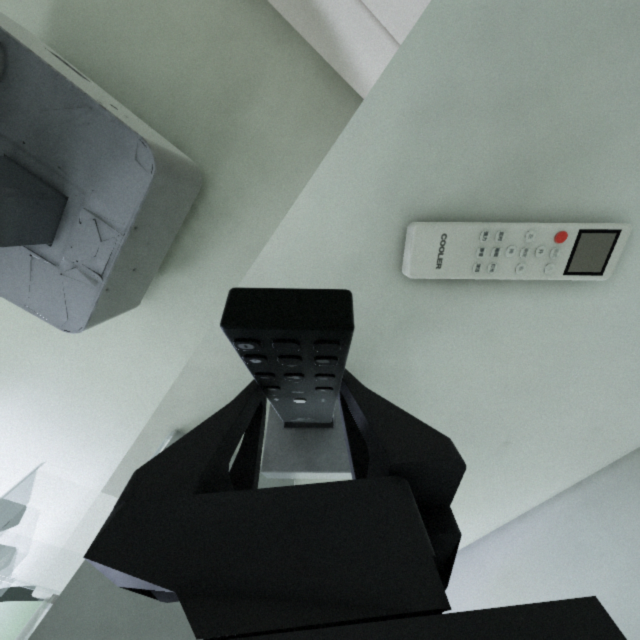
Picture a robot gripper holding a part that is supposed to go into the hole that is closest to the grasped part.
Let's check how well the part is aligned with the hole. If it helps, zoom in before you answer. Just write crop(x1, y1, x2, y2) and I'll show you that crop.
crop(180, 280, 390, 490)
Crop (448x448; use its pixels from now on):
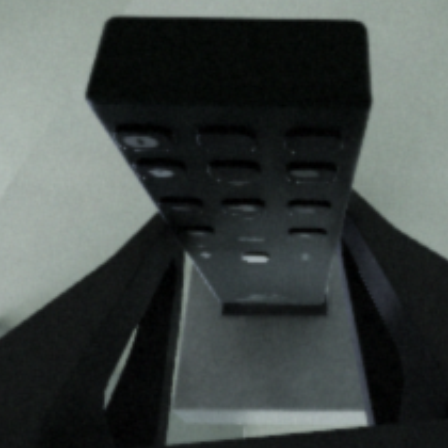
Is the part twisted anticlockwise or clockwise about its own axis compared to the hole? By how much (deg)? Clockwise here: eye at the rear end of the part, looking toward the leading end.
Clockwise, 0.7 degrees
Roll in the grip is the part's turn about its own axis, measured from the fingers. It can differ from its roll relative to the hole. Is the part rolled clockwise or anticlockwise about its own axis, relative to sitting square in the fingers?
Clockwise
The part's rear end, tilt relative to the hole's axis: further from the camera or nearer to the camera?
Nearer
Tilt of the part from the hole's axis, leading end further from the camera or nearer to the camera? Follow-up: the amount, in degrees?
Further, 8.0 degrees
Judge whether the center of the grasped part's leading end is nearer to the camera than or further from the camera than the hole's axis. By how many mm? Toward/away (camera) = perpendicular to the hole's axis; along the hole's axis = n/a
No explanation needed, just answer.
Nearer, 0.3 mm
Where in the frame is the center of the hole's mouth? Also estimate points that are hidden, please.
(273, 290)
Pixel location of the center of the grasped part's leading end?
(271, 283)
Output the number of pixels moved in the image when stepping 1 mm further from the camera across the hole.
2.5
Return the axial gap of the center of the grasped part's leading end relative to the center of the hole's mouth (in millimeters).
9.0 mm
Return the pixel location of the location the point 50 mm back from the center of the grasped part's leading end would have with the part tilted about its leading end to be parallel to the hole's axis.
(261, 227)
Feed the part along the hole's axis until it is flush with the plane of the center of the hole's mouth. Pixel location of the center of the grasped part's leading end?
(273, 291)
